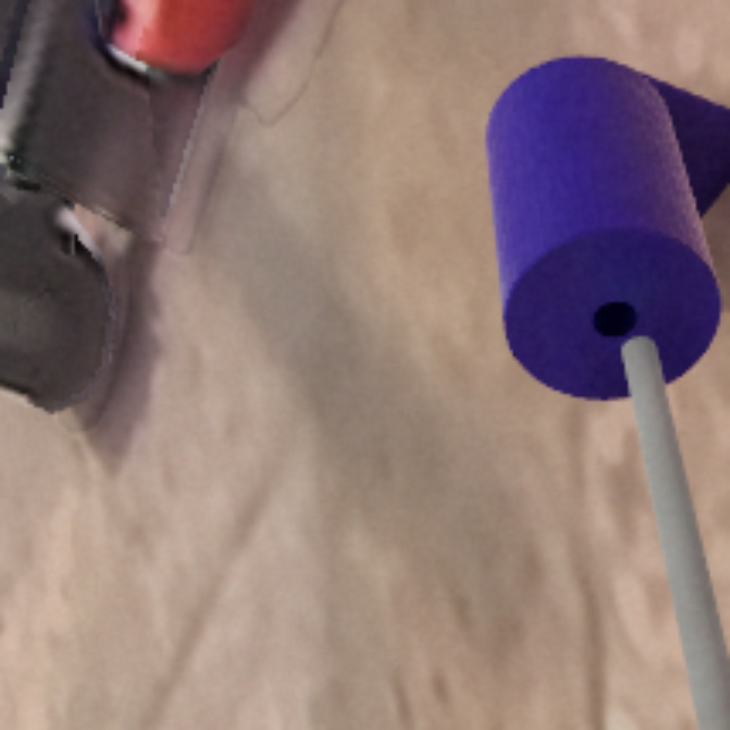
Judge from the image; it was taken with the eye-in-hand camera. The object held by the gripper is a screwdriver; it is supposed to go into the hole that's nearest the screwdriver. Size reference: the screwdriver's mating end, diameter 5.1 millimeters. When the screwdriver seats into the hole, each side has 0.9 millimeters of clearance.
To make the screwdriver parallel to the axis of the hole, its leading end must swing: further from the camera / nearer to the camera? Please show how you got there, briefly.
If it were straight, the screwdriver would be seen about 40° from end-on
It's seen about 38° from end-on
Its back end leans 40 - 38 = 2° nearer to the camera, so its leading end points further from the camera
Final answer: Nearer
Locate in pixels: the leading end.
[639, 350]
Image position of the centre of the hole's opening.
[614, 319]
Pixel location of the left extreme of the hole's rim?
[592, 324]
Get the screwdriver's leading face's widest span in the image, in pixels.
35 px
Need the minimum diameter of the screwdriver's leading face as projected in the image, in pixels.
27 px
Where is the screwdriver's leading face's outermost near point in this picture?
[636, 336]
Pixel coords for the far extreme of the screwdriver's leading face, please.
[642, 364]
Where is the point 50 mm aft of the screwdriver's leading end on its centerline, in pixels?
[693, 596]
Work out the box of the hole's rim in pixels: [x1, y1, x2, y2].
[591, 301, 637, 337]
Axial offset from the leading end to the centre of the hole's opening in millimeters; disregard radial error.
8.1 mm
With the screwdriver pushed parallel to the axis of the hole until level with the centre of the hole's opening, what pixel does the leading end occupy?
[632, 316]
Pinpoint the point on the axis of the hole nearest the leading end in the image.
[621, 353]
